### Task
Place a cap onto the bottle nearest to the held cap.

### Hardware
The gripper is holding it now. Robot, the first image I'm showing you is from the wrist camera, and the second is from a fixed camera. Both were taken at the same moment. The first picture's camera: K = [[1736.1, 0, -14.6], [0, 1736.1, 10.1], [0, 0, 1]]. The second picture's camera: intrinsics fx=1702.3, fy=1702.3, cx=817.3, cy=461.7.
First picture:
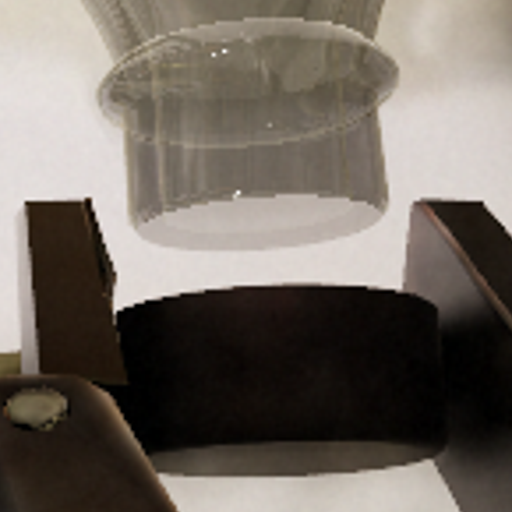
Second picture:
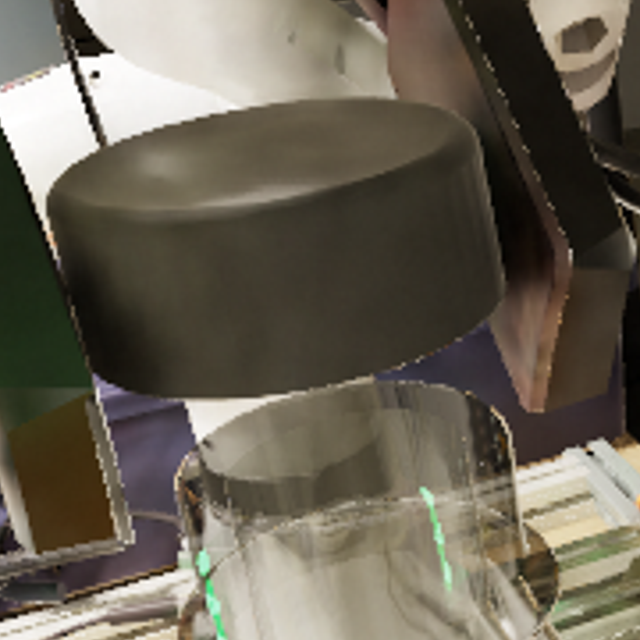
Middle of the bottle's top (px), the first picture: (257, 227)
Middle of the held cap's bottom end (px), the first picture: (268, 317)
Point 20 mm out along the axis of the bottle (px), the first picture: (274, 442)
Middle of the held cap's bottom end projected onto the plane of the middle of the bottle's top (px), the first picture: (260, 219)
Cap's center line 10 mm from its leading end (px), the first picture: (276, 429)
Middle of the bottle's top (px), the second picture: (340, 442)
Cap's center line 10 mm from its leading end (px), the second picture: (272, 186)
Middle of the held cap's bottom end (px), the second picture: (302, 316)
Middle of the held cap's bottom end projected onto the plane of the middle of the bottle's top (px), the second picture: (326, 428)
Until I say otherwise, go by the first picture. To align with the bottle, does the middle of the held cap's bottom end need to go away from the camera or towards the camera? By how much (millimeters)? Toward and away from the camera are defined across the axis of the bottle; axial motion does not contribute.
Away, 3.1 mm
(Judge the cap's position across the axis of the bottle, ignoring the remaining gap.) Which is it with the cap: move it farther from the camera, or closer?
Move it farther from the camera, 3.1 mm.
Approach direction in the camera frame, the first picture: [-0.02, -0.94, 0.35]
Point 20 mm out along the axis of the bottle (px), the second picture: (284, 185)
